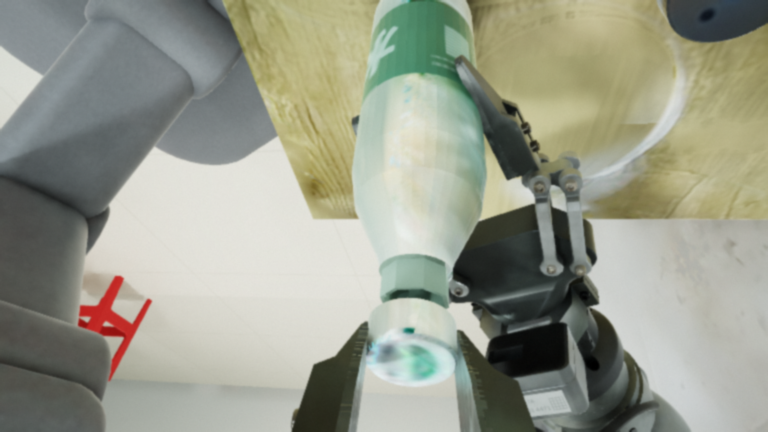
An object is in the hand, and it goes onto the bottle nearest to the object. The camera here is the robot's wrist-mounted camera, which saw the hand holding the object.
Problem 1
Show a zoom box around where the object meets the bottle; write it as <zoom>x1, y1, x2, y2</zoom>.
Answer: <zoom>340, 250, 500, 410</zoom>
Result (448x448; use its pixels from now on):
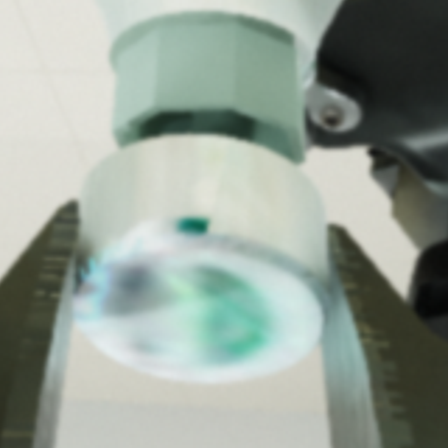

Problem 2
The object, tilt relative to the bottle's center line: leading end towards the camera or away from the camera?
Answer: away
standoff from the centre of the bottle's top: 9 mm
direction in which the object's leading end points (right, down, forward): [0.08, -0.65, 0.76]

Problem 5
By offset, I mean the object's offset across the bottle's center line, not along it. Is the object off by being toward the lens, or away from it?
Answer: Toward the lens, 2 mm.
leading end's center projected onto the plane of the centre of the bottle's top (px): (204, 140)
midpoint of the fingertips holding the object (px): (199, 230)

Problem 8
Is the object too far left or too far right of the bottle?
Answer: left
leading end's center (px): (201, 210)
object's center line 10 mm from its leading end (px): (198, 283)
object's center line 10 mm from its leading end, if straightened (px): (197, 291)
